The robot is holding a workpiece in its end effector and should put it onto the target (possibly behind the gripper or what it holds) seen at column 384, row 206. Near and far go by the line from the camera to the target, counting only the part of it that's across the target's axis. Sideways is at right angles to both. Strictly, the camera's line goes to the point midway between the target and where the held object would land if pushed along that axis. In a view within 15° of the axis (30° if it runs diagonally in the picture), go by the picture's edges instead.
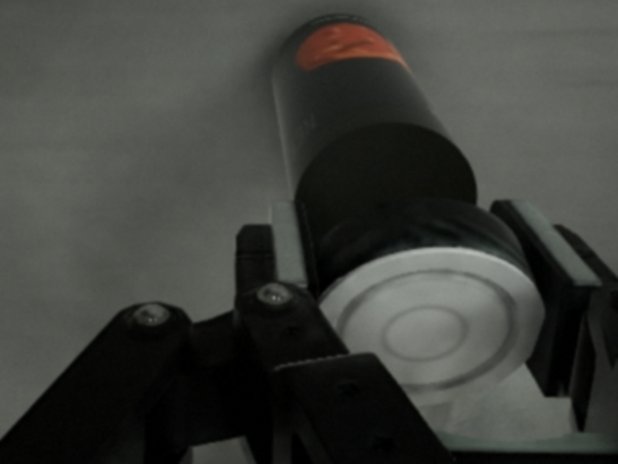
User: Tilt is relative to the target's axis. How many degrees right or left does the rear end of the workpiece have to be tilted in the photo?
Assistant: 5° right.
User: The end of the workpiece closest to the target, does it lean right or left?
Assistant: It leans right.
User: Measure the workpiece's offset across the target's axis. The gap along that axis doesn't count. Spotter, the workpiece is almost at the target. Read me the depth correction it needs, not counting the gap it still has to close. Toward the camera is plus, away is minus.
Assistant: -2 mm
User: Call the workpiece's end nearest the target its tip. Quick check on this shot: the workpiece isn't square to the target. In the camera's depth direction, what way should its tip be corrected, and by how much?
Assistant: Away from the camera, 11°
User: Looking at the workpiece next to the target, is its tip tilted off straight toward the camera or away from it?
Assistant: Its tip is tilted off toward the camera.
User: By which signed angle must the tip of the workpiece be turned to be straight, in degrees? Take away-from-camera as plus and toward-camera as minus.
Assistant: +11°
